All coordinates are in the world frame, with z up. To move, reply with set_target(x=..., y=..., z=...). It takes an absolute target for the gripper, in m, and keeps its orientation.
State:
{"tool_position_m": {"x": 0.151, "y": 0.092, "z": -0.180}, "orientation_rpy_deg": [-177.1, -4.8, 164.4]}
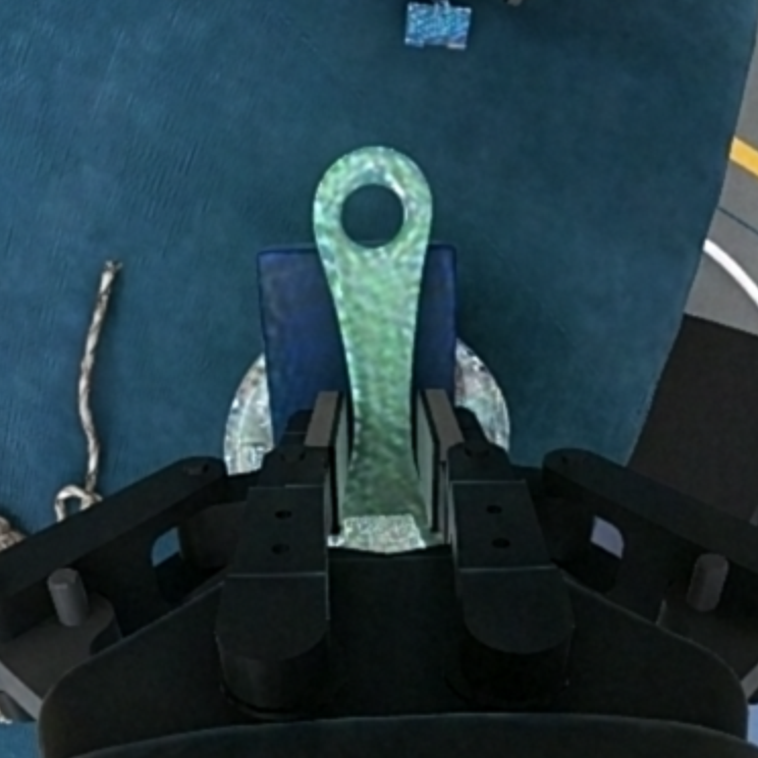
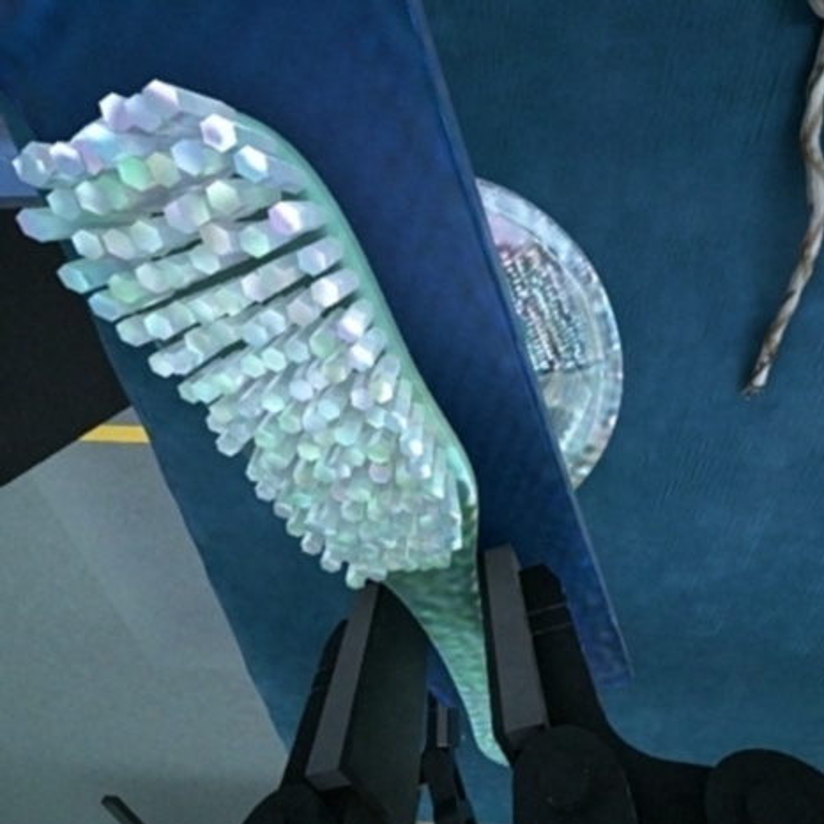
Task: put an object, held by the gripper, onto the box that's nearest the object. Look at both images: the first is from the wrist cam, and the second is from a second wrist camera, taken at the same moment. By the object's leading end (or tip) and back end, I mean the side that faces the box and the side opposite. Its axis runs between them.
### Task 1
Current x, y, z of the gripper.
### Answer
{"x": 0.151, "y": 0.092, "z": -0.180}
